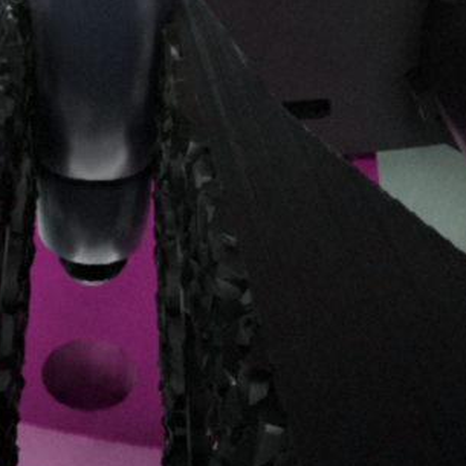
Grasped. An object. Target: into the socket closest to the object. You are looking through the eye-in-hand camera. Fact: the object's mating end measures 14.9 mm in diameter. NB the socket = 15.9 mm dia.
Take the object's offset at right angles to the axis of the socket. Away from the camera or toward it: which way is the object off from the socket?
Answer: toward
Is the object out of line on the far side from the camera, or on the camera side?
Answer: On the camera side, 3 mm.
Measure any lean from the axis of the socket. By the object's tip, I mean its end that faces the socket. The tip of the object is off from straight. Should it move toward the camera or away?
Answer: away
